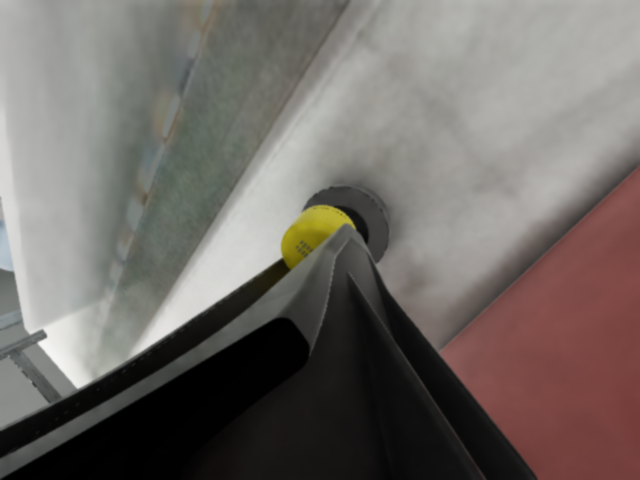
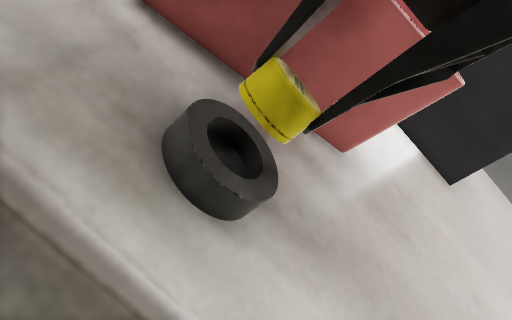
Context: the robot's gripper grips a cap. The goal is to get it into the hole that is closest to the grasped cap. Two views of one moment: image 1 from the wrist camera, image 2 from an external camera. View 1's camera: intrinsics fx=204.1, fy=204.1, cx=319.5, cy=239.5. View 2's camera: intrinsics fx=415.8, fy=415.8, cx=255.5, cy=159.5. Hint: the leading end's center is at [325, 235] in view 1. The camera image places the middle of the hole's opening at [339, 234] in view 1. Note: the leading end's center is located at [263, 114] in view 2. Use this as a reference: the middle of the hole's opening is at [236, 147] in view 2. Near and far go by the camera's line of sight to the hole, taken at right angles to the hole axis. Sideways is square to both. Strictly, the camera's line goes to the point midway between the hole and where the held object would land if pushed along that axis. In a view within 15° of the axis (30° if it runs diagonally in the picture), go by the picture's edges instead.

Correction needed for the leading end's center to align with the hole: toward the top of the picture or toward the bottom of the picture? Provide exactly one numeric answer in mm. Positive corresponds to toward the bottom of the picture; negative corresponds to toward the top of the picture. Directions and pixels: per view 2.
+3.7
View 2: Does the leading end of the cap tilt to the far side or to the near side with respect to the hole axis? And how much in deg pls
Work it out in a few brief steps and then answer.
If it were straight, the cap would be seen about 65° from end-on
It's seen about 77° from end-on
Its back end leans 77 - 65 = 12° to the far side, so its leading end points to the near side
Final answer: near side, 12°
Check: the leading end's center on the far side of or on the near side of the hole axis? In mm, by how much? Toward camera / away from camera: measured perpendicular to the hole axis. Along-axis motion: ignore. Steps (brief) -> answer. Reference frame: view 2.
View 2: leading end at [263, 114], hole at [236, 147]
View 1: leading end at [325, 235], hole at [339, 234]
Let g be the gap along the axis, d the offset away from view 2's camera, and s the offset downward in view 2
s ≈ -3.7 mm
In view 2 it looks 18.0 mm out along the axis: 0.86 g + 0.51 d + 0.01 s = 18.0
In view 1 it looks -4.9 mm across the axis (right is positive): 0.97 d - 0.25 s = -4.9
Solving: g = 24.5 mm, d = -6.0 mm
Final answer: near side, 6.0 mm
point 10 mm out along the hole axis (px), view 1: [334, 239]
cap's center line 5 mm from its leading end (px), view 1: [322, 240]
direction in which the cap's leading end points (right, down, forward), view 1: [0.27, -0.49, 0.83]
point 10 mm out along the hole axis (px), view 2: [250, 135]
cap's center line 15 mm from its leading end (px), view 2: [291, 91]
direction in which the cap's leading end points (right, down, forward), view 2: [-0.75, 0.58, 0.31]
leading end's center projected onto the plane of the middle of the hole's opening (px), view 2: [225, 145]
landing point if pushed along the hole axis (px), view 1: [339, 222]
